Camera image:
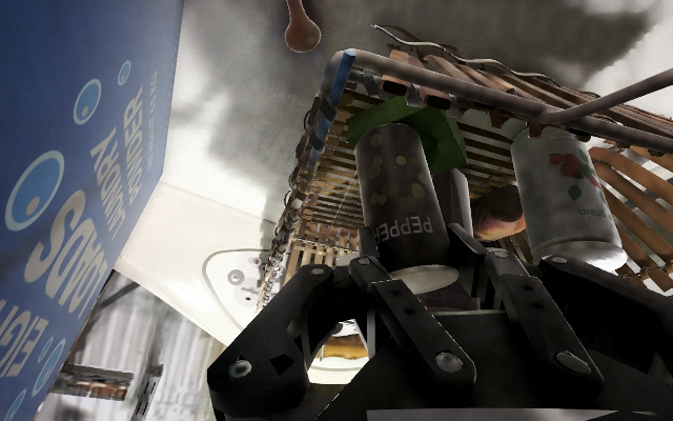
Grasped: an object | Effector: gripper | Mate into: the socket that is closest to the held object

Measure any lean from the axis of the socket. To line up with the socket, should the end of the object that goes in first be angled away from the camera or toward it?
away

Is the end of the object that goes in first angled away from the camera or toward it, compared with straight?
toward

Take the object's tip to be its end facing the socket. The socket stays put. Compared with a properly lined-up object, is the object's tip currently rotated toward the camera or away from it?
The tip is rotated 3° toward the camera.

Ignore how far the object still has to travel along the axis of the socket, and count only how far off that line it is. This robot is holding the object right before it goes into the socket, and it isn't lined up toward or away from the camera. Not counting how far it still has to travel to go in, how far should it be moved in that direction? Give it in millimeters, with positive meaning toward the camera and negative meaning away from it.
-17.2 mm

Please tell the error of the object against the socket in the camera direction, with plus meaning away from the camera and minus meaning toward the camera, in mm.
-17.2 mm

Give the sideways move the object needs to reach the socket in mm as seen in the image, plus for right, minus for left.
+14.8 mm

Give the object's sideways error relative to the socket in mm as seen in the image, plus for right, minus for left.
-14.8 mm

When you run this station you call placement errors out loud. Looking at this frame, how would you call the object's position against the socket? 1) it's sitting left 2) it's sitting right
1

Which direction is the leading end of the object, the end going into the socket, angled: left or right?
left

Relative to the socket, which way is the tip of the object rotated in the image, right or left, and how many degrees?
Left, 12 degrees
